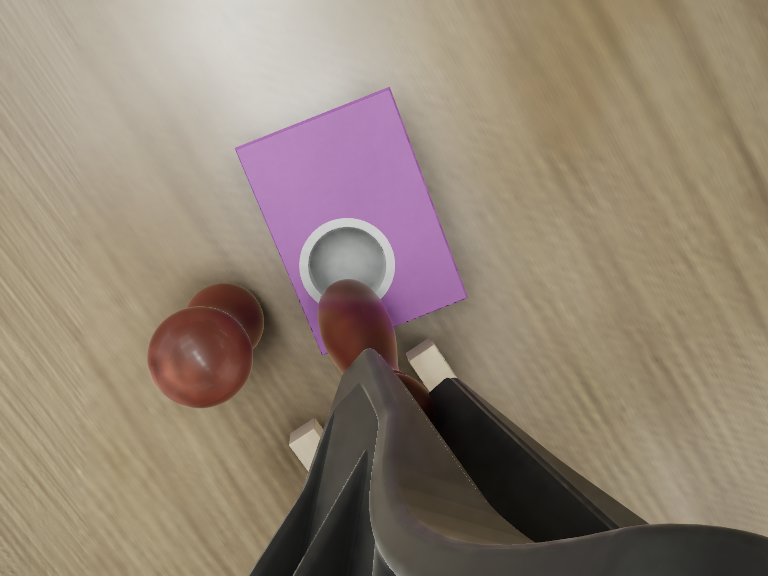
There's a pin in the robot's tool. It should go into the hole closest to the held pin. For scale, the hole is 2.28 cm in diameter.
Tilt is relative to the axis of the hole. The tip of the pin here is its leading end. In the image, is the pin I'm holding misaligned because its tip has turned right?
No

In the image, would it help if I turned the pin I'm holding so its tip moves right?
Yes

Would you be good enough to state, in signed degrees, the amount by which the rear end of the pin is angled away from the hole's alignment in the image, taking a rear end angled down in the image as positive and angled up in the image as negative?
+9°

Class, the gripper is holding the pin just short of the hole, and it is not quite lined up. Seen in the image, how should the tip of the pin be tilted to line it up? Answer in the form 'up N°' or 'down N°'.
down 9°

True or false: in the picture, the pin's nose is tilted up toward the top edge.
True

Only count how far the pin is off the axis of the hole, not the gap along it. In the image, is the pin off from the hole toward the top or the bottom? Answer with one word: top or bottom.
bottom

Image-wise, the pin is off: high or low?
Low

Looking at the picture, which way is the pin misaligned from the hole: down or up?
Down
